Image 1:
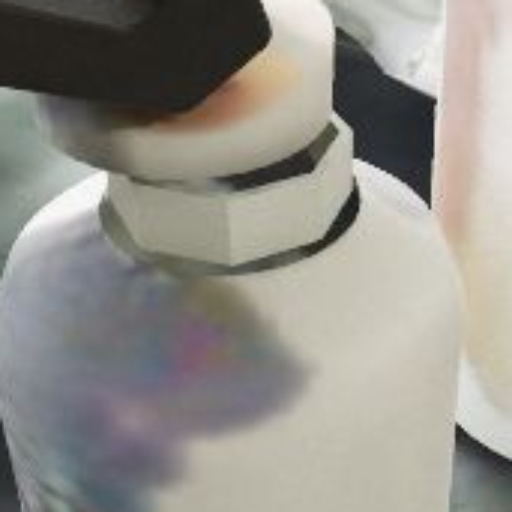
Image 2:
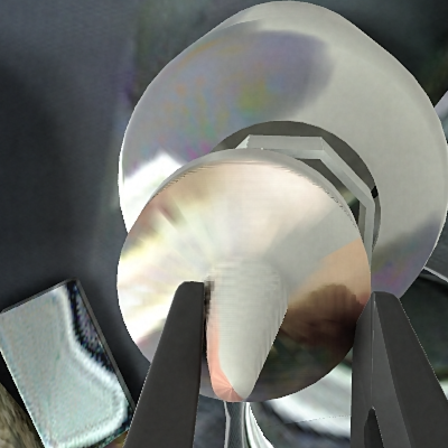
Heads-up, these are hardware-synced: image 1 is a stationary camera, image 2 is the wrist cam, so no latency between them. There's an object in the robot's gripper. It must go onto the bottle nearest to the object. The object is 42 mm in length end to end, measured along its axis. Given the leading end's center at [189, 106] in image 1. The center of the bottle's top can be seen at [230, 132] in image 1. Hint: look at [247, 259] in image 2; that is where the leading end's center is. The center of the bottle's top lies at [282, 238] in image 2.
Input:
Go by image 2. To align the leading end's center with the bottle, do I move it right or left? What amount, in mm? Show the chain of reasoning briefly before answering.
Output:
Leading end at [247, 259], bottle at [282, 238]
Gap along the axis ≈ 1.8 mm
Pushed straight on, it lands at [247, 255]
Its miss has a component of 33.2 px left
Scale that way ≈ 6.12 px/mm
Offset = 33.2 / 6.12 = 5.4 mm
Answer: Right, 5.4 mm

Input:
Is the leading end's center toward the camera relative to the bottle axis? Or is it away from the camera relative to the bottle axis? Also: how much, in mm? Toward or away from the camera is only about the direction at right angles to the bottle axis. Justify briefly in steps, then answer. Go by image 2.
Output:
Image 2: leading end at [247, 259], bottle at [282, 238]
Image 1: leading end at [189, 106], bottle at [230, 132]
Let g be the gap along the axis, d the offset away from image 2's camera, and s the offset to the right in image 2
s ≈ -5.4 mm
In image 2 it looks 3.6 mm out along the axis: 0.33 g + 0.94 d + 0.06 s = 3.6
In image 1 it looks 3.8 mm out along the axis: 0.85 g - 0.16 d - 0.51 s = 3.8
Solving: g = 1.9 mm, d = 3.5 mm
Answer: Away, 3.5 mm

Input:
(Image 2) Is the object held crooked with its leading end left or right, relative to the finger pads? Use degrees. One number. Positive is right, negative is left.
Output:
5

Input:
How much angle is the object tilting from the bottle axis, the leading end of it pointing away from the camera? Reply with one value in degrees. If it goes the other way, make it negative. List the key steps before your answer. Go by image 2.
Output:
If it were straight, the object would be seen about 21° from end-on
It's seen about 20° from end-on
Its tail end leans 21 - 20 = 1° toward the camera, so its leading end points away from the camera
Answer: 1
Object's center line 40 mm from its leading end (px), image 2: [233, 380]
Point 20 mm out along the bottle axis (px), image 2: [281, 285]
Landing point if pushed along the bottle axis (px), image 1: [190, 118]
